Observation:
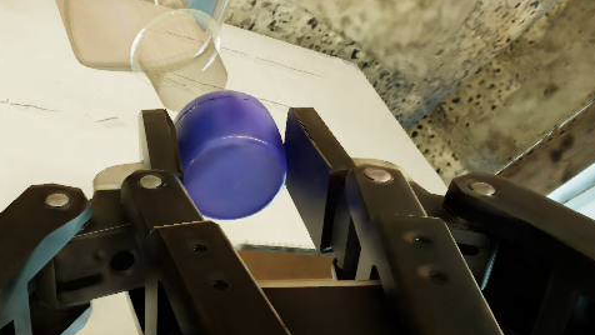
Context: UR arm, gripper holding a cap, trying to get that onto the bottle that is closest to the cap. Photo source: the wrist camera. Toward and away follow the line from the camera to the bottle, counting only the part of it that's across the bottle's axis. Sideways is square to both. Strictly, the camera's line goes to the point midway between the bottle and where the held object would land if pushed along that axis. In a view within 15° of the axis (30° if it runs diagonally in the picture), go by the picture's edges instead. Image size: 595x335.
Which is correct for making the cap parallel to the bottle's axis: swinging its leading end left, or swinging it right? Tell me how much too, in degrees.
8 degrees left

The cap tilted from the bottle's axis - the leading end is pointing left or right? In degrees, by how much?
8 degrees right

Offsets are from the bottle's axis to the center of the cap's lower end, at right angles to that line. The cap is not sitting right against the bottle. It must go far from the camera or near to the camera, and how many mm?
Far from the camera, by 6.1 mm.

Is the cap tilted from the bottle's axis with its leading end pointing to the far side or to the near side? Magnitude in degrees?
16 degrees to the far side
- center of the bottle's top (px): [193, 86]
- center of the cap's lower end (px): [221, 134]
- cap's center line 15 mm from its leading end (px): [228, 166]
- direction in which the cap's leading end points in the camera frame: [-0.06, -0.60, 0.80]
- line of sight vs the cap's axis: 36 degrees

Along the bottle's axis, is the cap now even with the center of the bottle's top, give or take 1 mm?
no
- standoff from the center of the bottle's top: 27.4 mm
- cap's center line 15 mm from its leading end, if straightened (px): [240, 172]
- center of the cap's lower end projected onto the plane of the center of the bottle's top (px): [190, 72]
